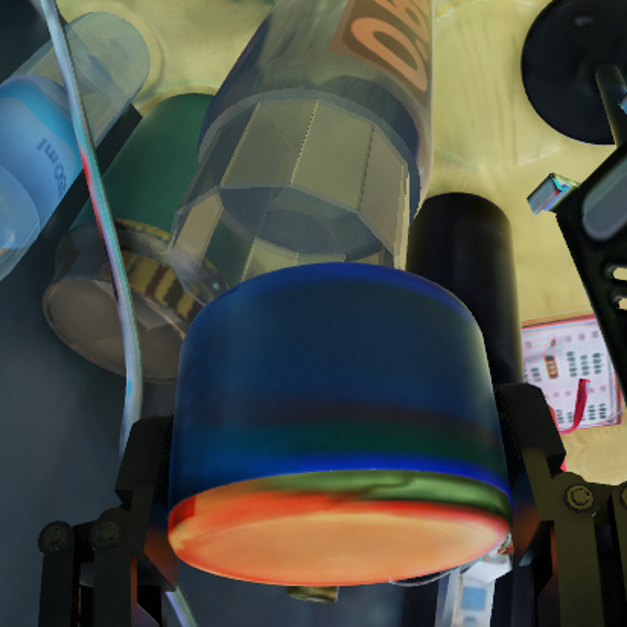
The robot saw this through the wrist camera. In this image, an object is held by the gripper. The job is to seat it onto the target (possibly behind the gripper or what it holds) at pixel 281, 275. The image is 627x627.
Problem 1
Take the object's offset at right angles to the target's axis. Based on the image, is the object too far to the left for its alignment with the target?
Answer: No

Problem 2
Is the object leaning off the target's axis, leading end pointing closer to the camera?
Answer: no

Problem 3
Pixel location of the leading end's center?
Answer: [332, 365]

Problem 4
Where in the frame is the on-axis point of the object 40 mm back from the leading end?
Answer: [341, 554]

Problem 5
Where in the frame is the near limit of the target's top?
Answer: [295, 183]

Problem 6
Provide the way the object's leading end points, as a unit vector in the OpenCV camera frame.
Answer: [-0.04, -0.79, 0.62]

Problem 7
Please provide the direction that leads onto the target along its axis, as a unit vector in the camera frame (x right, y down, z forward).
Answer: [0.15, -0.79, 0.59]

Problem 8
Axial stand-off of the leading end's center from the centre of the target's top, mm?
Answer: 20.6 mm

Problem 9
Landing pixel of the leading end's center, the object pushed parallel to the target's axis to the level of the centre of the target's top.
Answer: [345, 289]
